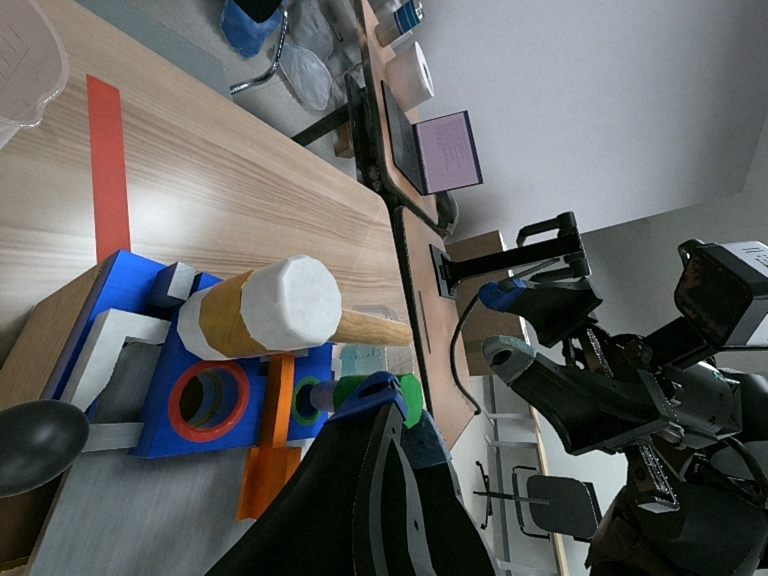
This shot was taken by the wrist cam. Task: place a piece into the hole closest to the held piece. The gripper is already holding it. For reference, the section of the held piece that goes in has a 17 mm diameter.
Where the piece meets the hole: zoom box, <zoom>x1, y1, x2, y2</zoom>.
<zoom>260, 340, 360, 440</zoom>
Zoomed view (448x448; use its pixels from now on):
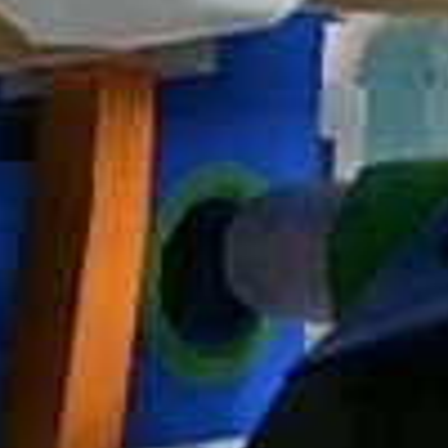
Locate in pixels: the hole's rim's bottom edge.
(214, 354)
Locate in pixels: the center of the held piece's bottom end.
(267, 248)
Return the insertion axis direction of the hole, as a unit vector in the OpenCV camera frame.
[-0.86, 0.21, 0.46]
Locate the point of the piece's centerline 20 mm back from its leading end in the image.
(374, 253)
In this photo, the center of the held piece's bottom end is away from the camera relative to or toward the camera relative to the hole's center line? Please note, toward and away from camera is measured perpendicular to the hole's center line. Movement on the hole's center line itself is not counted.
Away
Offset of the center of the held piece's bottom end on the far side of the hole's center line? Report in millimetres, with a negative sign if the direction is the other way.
3
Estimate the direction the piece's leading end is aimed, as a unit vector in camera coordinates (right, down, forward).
[-0.79, 0.20, 0.58]
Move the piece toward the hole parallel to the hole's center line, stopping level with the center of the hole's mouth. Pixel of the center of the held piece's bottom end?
(236, 249)
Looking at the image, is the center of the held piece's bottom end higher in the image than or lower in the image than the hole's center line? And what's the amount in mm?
Higher, 2 mm
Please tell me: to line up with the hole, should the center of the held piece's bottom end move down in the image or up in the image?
Down
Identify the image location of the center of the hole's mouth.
(219, 270)
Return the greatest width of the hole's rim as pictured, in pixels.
164 px
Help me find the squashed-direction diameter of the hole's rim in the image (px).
108 px
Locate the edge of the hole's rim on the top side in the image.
(224, 189)
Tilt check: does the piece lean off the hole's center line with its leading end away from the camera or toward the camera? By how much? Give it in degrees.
Away, 8 degrees
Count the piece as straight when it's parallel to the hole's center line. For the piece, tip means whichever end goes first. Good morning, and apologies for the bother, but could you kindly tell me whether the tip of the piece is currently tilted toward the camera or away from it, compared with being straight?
Away
